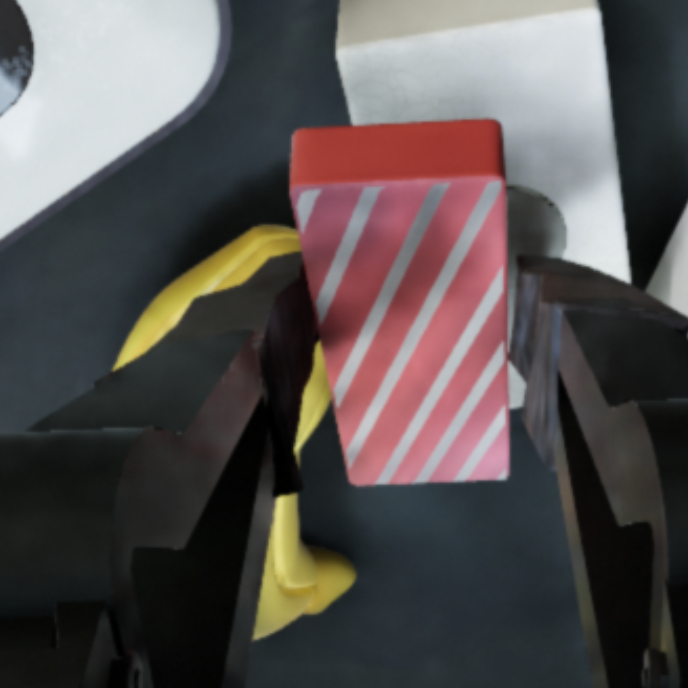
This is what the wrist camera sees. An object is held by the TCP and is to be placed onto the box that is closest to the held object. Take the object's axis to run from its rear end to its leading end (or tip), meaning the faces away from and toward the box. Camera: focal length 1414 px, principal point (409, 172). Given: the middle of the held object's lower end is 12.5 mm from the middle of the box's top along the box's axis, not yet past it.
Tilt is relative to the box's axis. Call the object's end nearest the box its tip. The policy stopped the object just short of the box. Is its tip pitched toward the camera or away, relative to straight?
Its tip is pitched toward the camera.

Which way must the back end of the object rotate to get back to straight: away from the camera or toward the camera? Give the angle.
Toward the camera, 17°
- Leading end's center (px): (414, 298)
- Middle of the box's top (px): (503, 241)
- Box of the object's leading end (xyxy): [290, 115, 506, 434]
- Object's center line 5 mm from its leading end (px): (415, 329)
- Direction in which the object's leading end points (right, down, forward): [-0.02, -0.78, 0.63]
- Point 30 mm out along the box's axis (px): (517, 382)
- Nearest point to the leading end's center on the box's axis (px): (509, 295)
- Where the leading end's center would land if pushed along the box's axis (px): (413, 244)
